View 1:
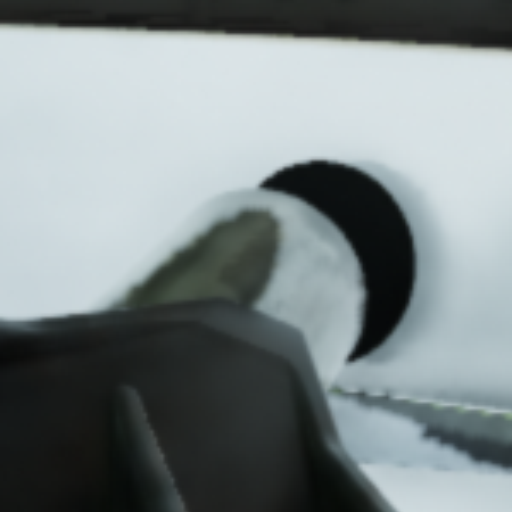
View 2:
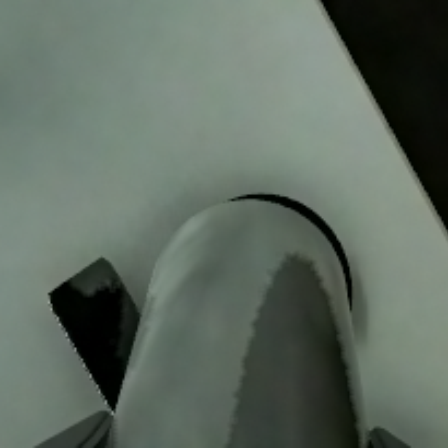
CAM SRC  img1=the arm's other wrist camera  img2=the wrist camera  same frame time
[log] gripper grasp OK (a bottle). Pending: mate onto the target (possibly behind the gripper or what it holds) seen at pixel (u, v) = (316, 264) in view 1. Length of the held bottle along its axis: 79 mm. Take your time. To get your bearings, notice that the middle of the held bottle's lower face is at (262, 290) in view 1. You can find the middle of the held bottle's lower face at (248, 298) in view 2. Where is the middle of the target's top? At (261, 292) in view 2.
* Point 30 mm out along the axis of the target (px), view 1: (223, 266)
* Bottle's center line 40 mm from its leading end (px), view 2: (240, 429)
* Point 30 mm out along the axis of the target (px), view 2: (300, 307)
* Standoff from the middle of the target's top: 13 mm
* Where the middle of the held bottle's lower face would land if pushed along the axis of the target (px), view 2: (234, 292)
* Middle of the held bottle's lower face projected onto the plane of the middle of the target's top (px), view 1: (300, 288)

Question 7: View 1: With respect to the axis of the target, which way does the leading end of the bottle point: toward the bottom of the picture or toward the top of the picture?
Up

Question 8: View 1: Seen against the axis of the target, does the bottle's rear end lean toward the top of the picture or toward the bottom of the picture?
Down

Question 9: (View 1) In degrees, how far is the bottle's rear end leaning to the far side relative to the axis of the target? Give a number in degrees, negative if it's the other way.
-8

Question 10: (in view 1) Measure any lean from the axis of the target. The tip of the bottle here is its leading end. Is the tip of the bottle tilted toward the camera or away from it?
away

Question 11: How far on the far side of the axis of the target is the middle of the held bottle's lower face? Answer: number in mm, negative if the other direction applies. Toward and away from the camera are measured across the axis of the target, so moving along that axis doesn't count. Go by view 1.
3

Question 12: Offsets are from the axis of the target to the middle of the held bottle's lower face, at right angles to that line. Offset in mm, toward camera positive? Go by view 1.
-3 mm

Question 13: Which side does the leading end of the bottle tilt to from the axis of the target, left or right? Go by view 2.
Right

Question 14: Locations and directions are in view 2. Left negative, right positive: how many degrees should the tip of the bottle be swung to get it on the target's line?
-11°
